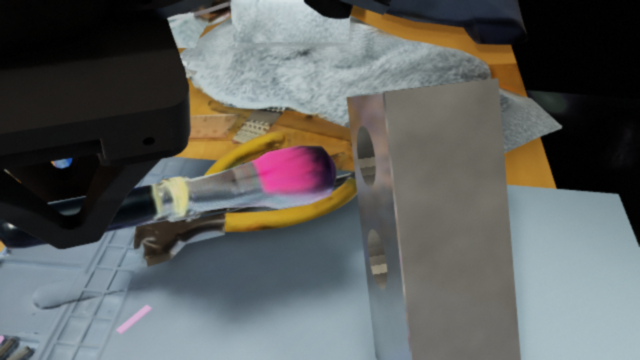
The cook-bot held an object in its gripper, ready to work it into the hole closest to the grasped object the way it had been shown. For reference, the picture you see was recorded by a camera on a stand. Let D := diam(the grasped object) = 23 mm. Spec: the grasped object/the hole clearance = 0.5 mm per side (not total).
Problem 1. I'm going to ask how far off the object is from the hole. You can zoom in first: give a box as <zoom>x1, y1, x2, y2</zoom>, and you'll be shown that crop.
<zoom>90, 0, 380, 290</zoom>
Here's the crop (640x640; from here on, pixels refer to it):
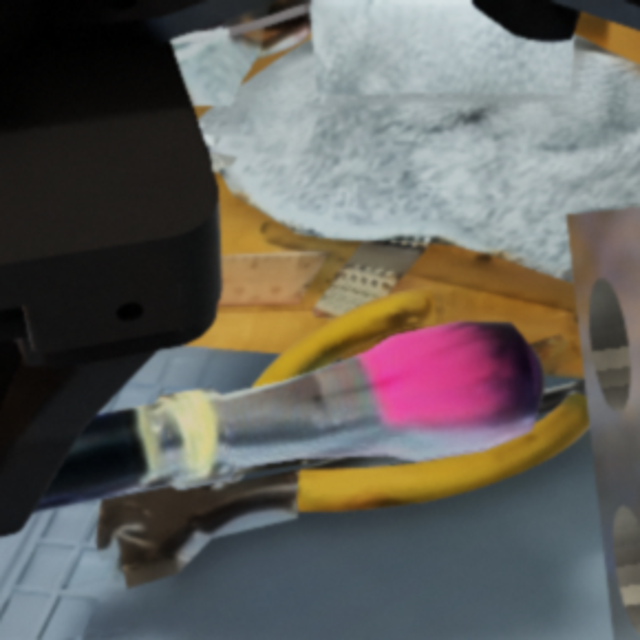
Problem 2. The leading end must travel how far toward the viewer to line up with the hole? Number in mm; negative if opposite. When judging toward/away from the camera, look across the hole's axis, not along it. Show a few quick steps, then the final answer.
Leading end at [537, 373], hole at [608, 345]
Gap along the axis ≈ 12.7 mm
Pushed straight in, it lands at [606, 363]
Its miss has a component of 5.3 px away from the viewer
Scale that way ≈ 1.54 px/mm
Offset = 5.3 / 1.54 = 3.4 mm
Answer: 3.4
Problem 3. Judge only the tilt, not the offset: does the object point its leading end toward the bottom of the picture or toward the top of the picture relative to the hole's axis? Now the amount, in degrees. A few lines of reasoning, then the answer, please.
Leading end at [537, 373]
50 mm back along its center line: [256, 426]
If it were straight, that would be at [253, 414]
The difference has a component of 12.5 px toward the bottom of the picture
At about 5.91 px/mm, that's 12.5 / 5.91 = 2.1 mm
Its tail end leans asin(2.1 / 50) = 2° that way, so its leading end points toward the top of the picture
Answer: Up, 2°
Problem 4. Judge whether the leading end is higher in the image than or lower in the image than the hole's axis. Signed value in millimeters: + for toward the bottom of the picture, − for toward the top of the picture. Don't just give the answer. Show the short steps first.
Leading end at [537, 373], hole at [608, 345]
Gap along the axis ≈ 12.7 mm
Pushed straight in, it lands at [606, 363]
Its miss has a component of 17.2 px toward the bottom of the picture
Scale that way ≈ 5.63 px/mm
Offset = 17.2 / 5.63 = 3.1 mm
Answer: 3.1
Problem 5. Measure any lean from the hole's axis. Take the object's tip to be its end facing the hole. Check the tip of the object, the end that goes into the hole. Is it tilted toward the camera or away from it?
Away from it
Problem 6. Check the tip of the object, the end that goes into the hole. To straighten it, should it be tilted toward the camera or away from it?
Toward the camera
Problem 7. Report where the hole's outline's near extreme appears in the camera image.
[628, 342]
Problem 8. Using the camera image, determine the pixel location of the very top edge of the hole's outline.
[599, 277]
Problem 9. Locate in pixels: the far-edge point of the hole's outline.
[591, 348]
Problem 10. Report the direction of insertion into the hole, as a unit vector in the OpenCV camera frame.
[0.97, -0.14, 0.20]
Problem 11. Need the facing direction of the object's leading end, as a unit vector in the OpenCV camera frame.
[0.95, -0.18, 0.25]
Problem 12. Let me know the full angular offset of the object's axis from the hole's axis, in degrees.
4°
